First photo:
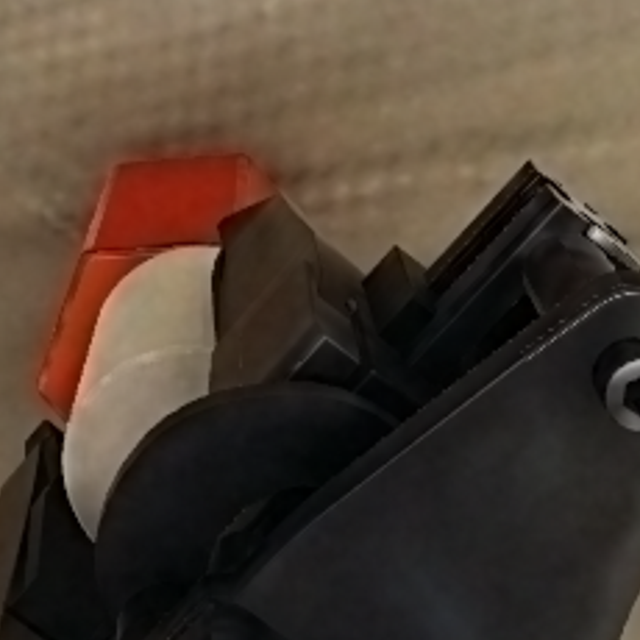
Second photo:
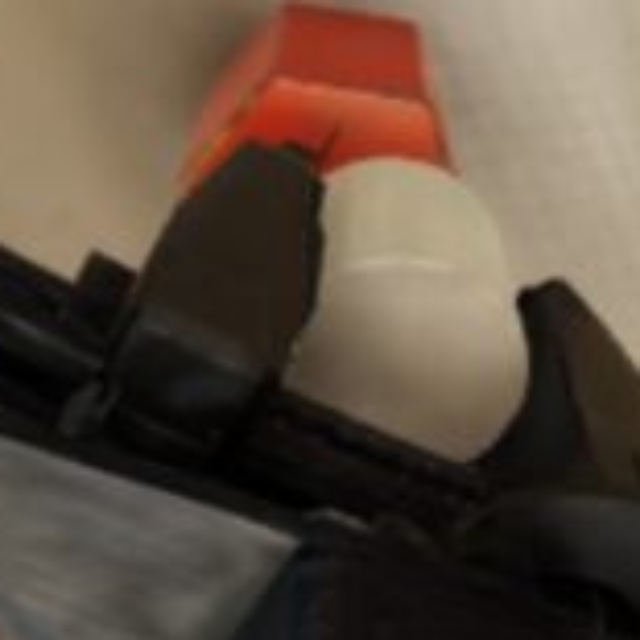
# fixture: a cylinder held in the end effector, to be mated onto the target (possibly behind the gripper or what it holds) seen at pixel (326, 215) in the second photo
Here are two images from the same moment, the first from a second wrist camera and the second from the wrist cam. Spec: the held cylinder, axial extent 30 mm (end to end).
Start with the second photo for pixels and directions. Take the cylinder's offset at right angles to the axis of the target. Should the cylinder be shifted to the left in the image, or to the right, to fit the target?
It should be shifted to the left.
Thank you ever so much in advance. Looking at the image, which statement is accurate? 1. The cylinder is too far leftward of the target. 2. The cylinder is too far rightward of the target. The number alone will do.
2
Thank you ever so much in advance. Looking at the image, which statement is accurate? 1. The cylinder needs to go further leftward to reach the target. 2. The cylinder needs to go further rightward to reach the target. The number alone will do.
1
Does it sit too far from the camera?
Yes.
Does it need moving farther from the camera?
No.
